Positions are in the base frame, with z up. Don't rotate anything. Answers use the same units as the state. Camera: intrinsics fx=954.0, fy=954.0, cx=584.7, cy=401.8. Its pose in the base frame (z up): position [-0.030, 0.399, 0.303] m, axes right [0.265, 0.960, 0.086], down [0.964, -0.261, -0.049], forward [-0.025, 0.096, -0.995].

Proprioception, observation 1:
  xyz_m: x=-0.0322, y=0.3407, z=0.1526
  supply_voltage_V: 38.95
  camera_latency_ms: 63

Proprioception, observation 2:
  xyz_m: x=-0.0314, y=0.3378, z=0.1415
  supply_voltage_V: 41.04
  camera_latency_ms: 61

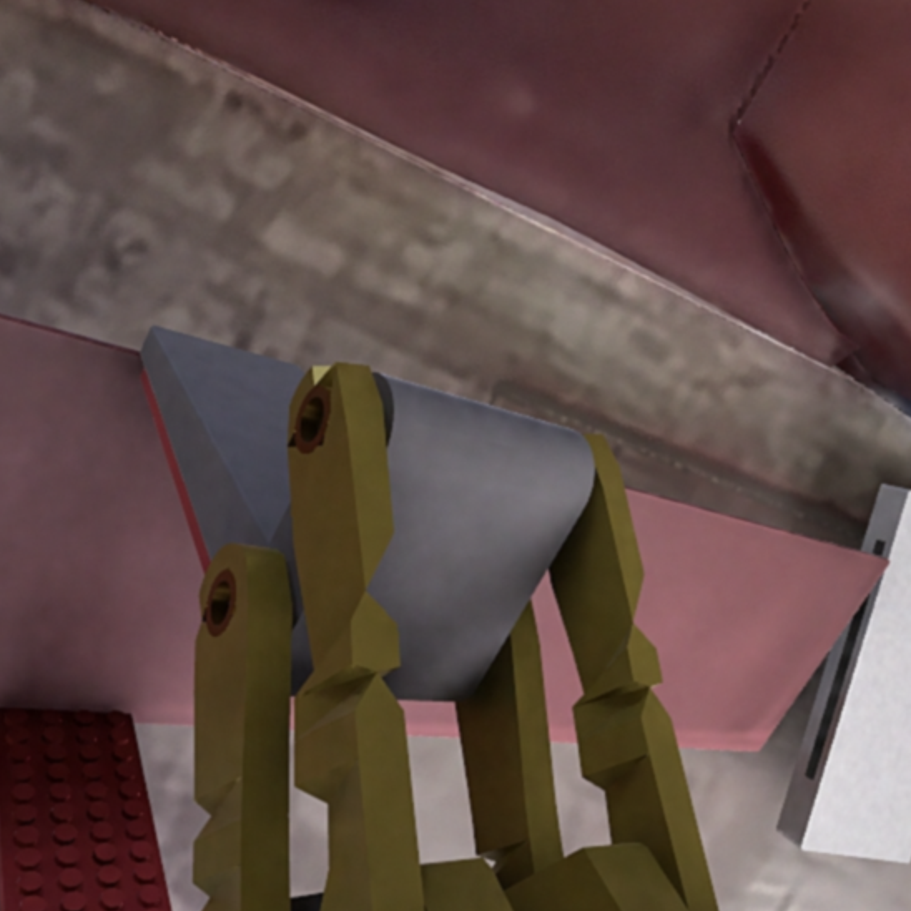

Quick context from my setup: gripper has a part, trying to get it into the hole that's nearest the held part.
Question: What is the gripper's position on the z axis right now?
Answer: 0.1415 m

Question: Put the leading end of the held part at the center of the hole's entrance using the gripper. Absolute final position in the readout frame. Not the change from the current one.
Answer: x=-0.0282, y=0.3455, z=0.1372

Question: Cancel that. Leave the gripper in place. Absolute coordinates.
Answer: x=-0.0314, y=0.3378, z=0.1415
